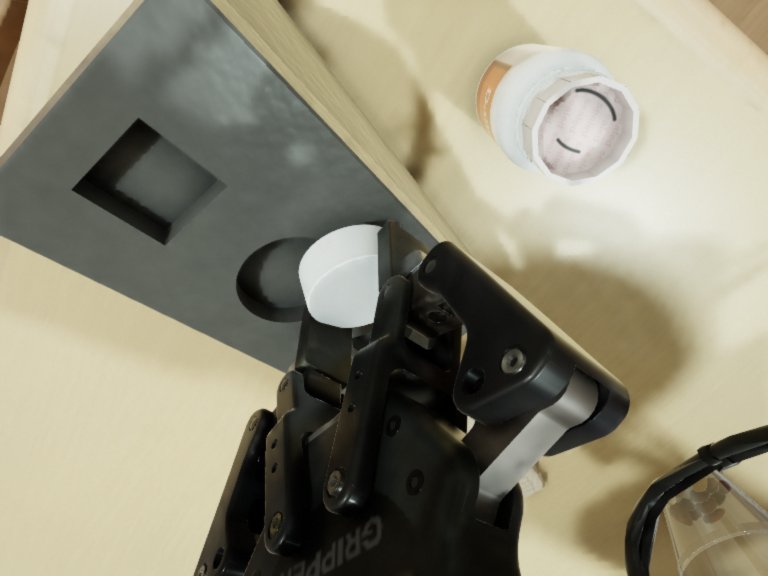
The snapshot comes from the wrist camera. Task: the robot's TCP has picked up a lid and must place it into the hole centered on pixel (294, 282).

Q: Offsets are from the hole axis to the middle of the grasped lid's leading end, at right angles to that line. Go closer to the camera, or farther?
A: Farther.

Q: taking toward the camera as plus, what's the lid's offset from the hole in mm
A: +7.7 mm

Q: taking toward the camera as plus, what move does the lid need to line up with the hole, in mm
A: -7.7 mm

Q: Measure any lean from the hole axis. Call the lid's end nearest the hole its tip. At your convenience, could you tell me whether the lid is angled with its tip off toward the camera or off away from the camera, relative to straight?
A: Toward

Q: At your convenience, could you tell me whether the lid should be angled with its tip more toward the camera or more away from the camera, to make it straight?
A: Away

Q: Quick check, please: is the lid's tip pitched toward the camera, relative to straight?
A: Yes

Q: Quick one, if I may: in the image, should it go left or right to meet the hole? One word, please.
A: left
